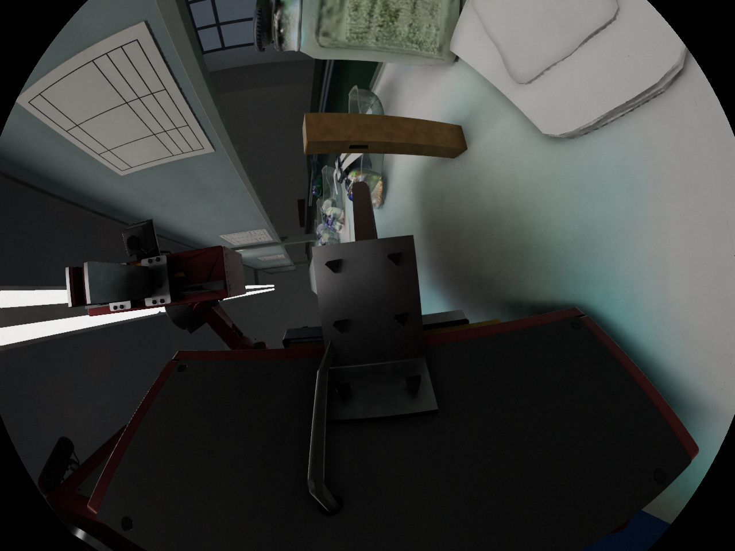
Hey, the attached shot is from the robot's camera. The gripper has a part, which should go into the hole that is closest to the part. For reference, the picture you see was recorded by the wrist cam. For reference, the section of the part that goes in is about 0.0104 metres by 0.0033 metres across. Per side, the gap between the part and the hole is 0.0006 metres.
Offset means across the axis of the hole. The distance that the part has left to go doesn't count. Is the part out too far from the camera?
Yes
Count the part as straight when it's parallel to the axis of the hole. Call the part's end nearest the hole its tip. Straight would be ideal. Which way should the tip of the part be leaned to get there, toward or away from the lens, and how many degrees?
Away from the lens, 17°
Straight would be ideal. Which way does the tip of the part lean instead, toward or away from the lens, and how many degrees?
Toward the lens, 17°
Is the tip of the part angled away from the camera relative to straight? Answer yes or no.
no
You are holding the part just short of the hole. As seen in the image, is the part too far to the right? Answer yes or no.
No
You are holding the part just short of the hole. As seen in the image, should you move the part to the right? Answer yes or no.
Yes
